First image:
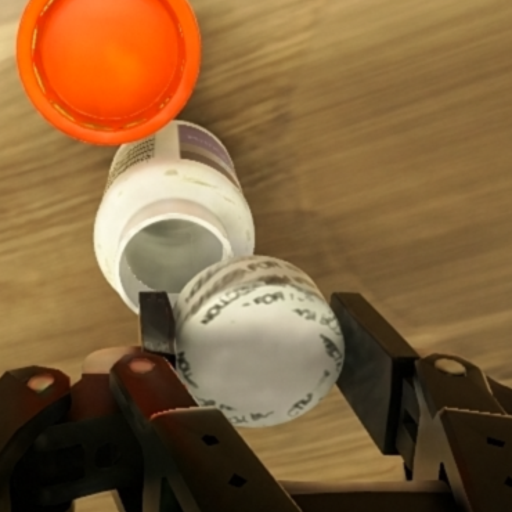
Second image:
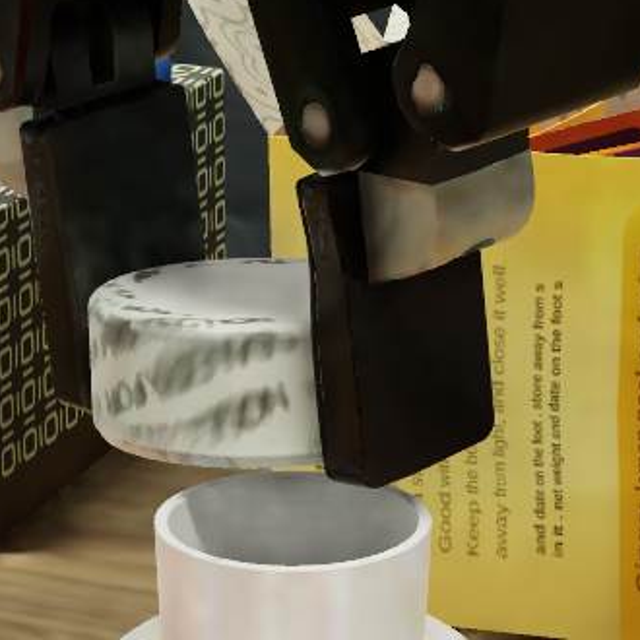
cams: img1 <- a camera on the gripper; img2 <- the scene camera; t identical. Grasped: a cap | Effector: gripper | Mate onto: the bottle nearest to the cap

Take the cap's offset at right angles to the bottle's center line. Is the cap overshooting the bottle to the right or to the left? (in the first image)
right

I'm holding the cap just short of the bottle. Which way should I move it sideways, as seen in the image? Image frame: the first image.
Left.

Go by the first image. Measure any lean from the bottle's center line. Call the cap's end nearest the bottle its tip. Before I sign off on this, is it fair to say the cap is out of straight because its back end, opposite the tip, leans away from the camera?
Yes

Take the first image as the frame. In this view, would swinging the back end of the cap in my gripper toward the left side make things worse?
No

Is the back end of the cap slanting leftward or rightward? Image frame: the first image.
It slants rightward.

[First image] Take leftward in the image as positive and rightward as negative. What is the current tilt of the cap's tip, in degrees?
3.3°

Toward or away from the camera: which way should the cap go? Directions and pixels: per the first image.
Toward the camera

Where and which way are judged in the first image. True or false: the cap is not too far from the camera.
False

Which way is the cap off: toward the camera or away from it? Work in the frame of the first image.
Away from the camera, 14.8 mm.
